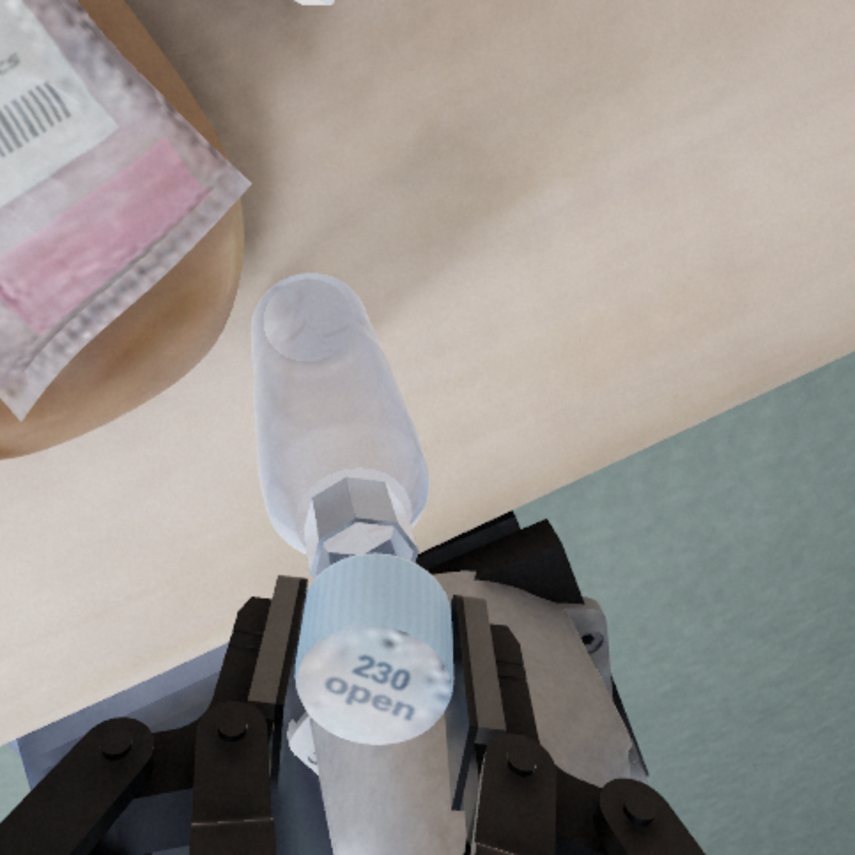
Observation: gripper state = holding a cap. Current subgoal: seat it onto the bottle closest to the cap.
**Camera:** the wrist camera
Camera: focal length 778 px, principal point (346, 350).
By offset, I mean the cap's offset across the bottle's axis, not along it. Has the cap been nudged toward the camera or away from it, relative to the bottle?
Toward it
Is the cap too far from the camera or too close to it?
Too close to the camera, by 3.4 mm.
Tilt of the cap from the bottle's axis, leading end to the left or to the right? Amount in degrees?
11 degrees right
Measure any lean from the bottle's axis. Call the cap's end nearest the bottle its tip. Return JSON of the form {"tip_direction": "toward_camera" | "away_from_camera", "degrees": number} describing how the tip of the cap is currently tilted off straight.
{"tip_direction": "away_from_camera", "degrees": 5}
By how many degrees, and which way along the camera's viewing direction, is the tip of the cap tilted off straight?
5° away from the camera
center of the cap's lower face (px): (376, 613)
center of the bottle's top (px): (364, 562)
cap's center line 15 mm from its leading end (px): (374, 661)
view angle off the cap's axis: 40 degrees
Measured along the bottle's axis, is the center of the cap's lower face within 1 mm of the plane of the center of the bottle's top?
no
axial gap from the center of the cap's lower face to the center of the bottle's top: 21.9 mm
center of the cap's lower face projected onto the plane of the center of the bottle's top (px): (362, 552)
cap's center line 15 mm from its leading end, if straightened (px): (388, 663)
